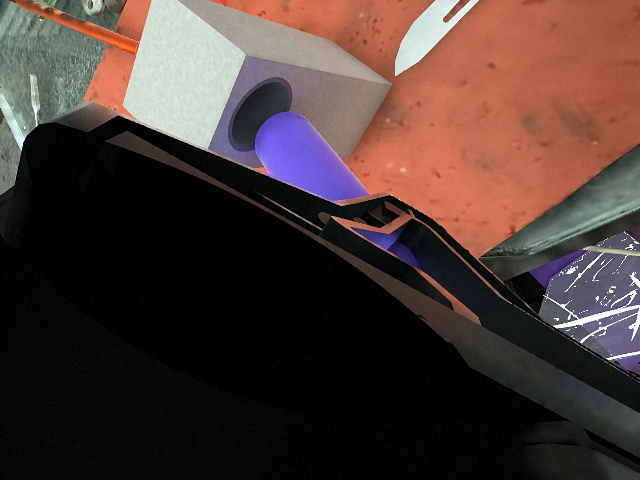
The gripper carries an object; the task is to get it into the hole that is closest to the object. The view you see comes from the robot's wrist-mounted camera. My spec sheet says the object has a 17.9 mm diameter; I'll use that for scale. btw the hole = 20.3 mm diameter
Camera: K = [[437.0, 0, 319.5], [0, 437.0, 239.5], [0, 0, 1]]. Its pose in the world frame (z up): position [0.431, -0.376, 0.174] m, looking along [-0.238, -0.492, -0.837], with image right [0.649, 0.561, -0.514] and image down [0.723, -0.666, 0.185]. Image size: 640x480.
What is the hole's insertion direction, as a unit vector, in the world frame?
[-0.99, -0.11, 0.00]
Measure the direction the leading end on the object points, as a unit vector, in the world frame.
[-0.89, -0.12, -0.44]
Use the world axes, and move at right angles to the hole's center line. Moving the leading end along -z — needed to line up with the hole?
no
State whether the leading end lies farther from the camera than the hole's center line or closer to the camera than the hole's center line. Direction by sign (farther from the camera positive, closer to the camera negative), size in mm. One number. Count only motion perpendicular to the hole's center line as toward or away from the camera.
10.7
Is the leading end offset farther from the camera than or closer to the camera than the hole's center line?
farther
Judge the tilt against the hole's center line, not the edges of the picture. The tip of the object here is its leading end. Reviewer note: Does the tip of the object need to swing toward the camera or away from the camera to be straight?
The tip needs to swing 25° toward the camera.
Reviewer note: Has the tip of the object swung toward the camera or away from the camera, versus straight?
The tip has swung 25° away from the camera.
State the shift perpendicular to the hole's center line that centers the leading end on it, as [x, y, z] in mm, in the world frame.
[-0.5, 4.7, 9.6]
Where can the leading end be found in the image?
(282, 138)
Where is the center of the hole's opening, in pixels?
(261, 116)
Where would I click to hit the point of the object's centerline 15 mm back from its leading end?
(303, 166)
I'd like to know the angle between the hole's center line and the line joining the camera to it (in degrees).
57
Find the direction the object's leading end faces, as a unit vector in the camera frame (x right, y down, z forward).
[-0.42, -0.65, 0.64]
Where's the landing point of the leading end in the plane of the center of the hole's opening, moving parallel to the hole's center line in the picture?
(275, 132)
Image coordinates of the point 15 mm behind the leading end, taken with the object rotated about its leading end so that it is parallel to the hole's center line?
(319, 169)
